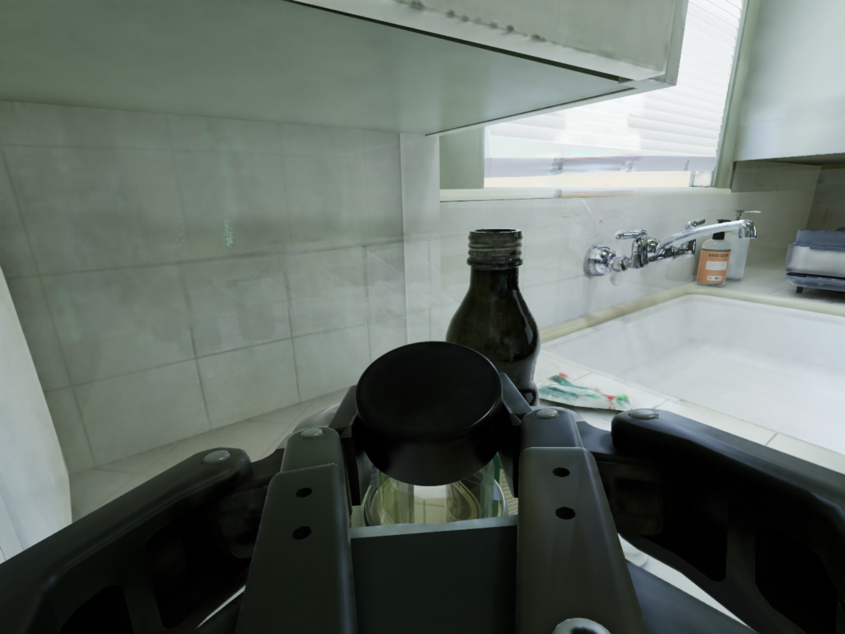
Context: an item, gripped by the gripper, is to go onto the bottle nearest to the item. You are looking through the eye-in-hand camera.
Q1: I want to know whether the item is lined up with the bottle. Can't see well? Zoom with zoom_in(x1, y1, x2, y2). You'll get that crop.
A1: zoom_in(300, 350, 500, 550)
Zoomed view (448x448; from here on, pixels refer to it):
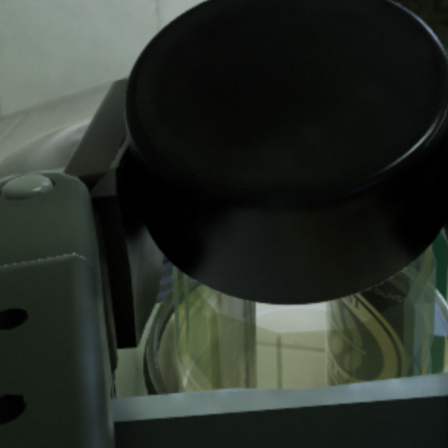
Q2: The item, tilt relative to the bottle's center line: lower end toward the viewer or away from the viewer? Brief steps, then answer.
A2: If it were straight, the item would be seen about 59° from end-on
It's seen about 43° from end-on
Its top leans 59 - 43 = 16° toward the viewer, so its lower end points away from the viewer
=> Away
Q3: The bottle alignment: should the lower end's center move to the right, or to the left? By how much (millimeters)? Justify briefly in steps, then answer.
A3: Lower end at [296, 166], bottle at [302, 247]
Gap along the axis ≈ 12.0 mm
Pushed straight on, it lands at [297, 246]
Its miss has a component of 4.6 px to the left
Scale that way ≈ 7.55 px/mm
Offset = 4.6 / 7.55 = 0.6 mm
=> 0.6 mm right
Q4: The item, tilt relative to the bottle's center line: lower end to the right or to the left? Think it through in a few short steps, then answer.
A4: Lower end at [296, 166]
10 mm back along its center line: [290, 109]
If it were straight, that would be at [295, 96]
The difference has a component of 4.4 px to the left
At about 8.05 px/mm, that's 4.4 / 8.05 = 0.5 mm
Its top leans asin(0.5 / 10) = 3° that way, so its lower end points to the right
=> Right
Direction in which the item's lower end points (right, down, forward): [0.08, 0.85, 0.53]
